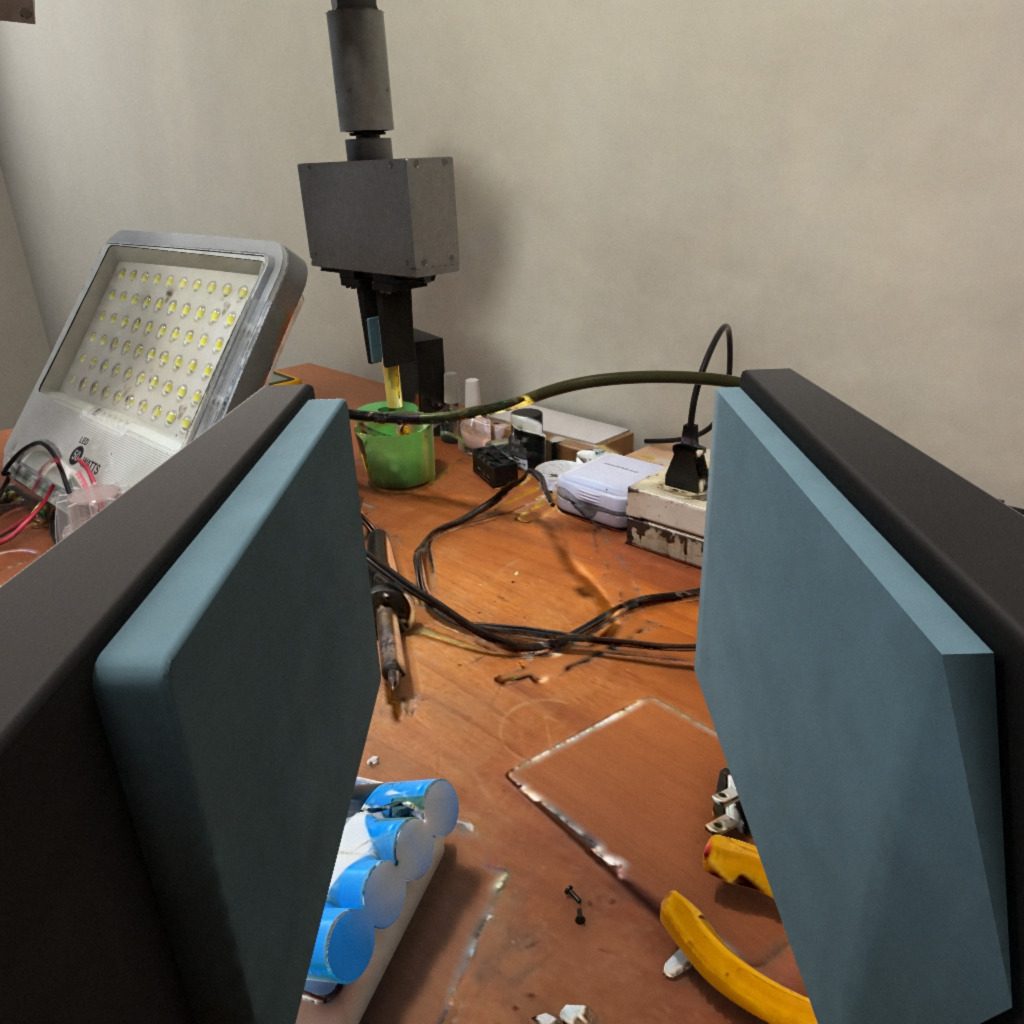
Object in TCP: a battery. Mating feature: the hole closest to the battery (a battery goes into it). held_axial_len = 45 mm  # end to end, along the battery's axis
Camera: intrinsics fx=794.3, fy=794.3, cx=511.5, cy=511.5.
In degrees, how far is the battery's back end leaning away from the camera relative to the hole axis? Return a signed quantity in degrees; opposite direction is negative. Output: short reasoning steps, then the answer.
If it were straight, the battery would be seen about 74° from end-on
It's seen about 74° from end-on
Its back end leans 74 - 74 = 0°
Final answer: 0
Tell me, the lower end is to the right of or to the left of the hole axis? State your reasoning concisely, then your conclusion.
Lower end at [394, 406], hole at [386, 409]
Gap along the axis ≈ 1.3 mm
Pushed straight in, it lands at [395, 407]
Its miss has a component of 8.4 px to the right
Scale that way ≈ 1.13 px/mm
Offset = 8.4 / 1.13 = 7.4 mm
Final answer: right
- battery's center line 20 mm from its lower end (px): [392, 384]
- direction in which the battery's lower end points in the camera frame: [0.04, 0.91, 0.41]
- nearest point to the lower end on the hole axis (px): [386, 408]
